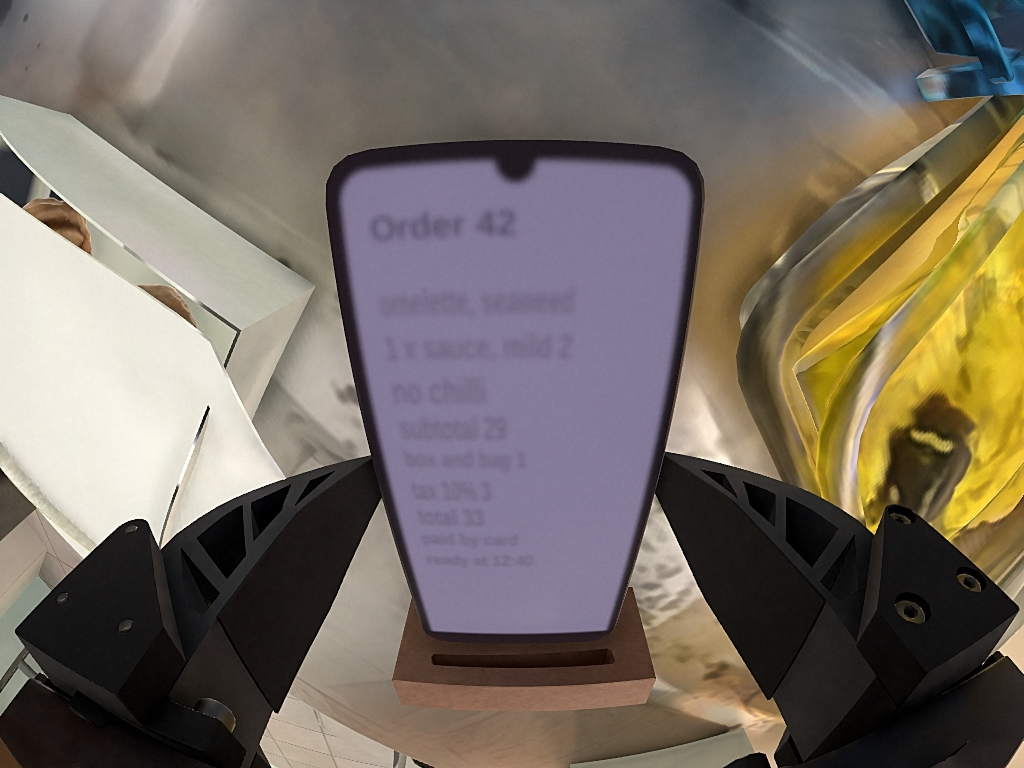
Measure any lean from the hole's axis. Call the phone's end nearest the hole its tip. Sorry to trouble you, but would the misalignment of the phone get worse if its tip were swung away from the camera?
Yes
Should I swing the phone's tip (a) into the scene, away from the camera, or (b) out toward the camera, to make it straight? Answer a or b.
b
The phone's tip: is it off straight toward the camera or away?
Away, by 9°.
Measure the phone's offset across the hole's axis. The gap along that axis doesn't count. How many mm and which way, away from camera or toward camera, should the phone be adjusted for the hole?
2.7 mm toward the camera.
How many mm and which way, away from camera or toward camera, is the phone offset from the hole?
2.7 mm away from the camera.
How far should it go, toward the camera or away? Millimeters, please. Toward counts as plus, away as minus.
+2.7 mm
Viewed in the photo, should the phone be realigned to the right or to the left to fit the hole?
Right
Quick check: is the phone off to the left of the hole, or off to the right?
It's off to the left.
